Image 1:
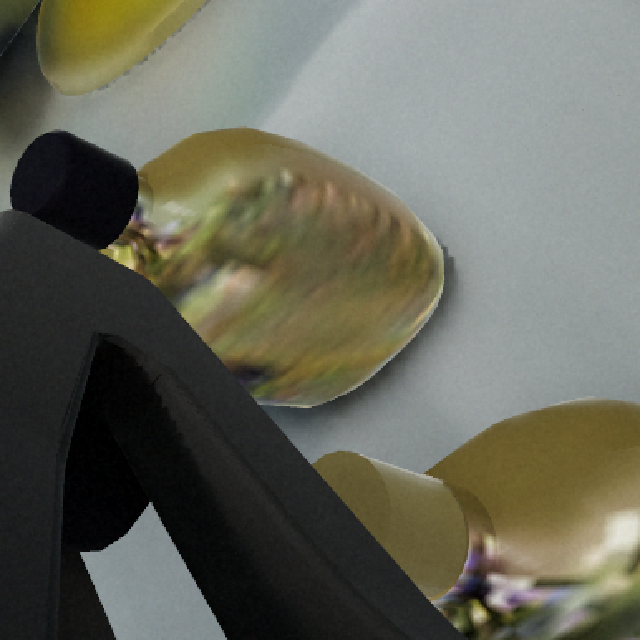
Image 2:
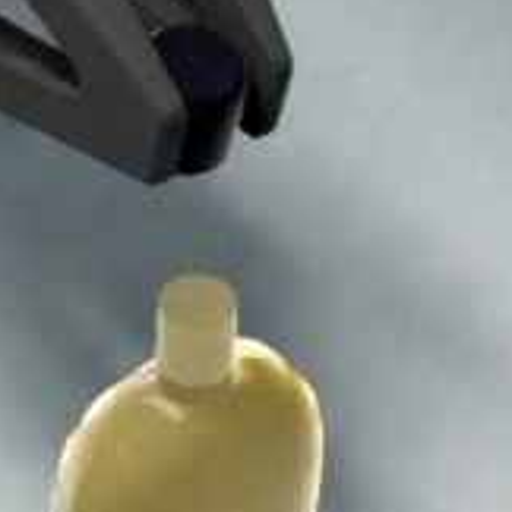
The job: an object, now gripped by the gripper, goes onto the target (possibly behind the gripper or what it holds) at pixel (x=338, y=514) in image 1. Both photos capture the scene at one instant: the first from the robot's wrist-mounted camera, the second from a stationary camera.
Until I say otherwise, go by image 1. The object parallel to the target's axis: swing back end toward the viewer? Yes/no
yes
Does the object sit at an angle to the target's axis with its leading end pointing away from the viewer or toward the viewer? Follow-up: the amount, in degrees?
toward, 8°
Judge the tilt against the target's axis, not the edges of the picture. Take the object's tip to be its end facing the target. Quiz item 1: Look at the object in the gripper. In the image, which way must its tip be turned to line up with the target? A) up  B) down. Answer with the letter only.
A
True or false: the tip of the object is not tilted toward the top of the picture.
True
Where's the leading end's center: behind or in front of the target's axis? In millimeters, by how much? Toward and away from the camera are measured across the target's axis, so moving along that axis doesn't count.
in front, 4.0 mm
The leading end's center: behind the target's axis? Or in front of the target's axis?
in front
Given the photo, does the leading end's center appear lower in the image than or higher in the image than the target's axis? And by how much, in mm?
lower, 0.1 mm
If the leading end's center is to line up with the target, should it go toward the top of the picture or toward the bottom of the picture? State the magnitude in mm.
up, 0.1 mm
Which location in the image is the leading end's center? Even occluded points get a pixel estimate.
(117, 451)
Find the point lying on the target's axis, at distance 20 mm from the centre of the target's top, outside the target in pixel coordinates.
(181, 468)
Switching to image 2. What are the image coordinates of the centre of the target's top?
(197, 301)
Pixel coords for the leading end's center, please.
(177, 135)
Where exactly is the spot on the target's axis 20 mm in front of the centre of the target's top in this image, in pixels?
(203, 198)
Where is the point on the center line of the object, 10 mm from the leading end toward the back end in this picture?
(188, 83)
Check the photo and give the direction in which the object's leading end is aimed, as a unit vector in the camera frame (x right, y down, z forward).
[-0.18, 0.51, 0.84]
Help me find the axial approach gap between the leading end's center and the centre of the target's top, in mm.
30.2 mm
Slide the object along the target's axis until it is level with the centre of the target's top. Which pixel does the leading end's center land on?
(171, 296)
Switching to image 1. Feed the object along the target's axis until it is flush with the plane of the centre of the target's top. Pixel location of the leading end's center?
(372, 526)
